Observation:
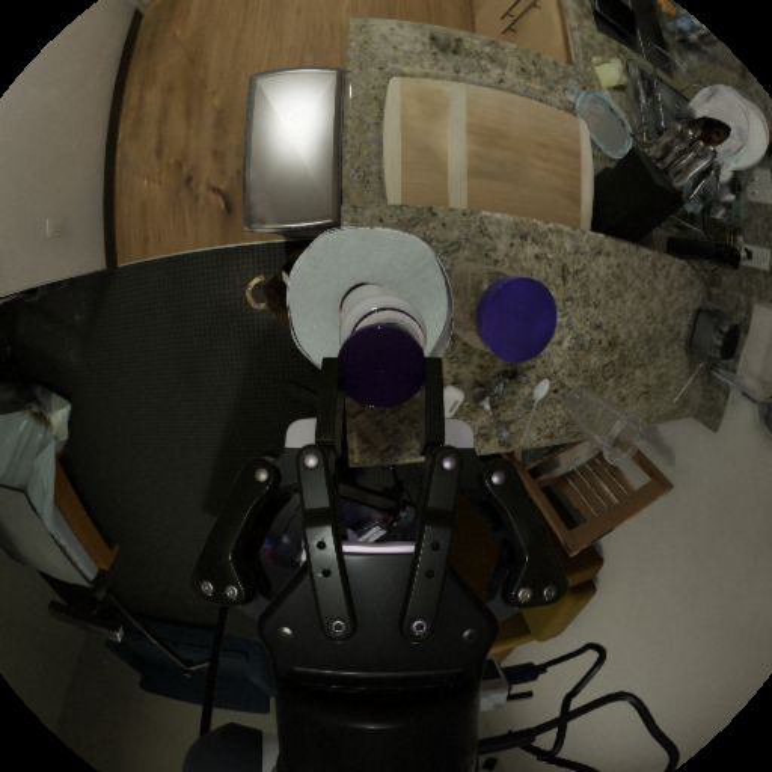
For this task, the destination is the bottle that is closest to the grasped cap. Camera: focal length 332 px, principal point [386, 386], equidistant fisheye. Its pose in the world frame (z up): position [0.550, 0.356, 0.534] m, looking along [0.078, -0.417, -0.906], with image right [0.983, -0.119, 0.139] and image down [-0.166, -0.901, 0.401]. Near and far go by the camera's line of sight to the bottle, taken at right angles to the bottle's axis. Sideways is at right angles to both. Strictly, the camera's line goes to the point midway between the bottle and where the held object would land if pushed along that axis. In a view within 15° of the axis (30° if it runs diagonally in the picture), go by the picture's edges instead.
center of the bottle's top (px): [389, 350]
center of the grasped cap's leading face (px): [381, 365]
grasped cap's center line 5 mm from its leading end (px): [381, 370]
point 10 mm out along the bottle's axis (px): [393, 357]
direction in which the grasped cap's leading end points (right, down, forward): [-0.01, -0.46, 0.89]
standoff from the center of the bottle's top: 19.8 mm
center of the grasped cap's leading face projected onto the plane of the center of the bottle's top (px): [376, 351]
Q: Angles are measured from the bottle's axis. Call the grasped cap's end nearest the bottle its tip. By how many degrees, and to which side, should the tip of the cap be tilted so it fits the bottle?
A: 8.5° to the left
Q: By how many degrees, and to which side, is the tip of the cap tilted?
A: 8.5° to the right
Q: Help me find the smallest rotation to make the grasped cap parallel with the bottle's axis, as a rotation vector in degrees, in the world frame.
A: [-3, 8, 0]
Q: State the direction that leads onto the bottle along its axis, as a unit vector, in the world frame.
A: [0.00, 0.00, -1.00]
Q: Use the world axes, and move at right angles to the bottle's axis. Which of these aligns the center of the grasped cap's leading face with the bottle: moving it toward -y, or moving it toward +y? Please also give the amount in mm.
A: -y, 0.8 mm
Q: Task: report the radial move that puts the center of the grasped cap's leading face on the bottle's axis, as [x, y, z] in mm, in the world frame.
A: [6.6, -0.8, 0.0]
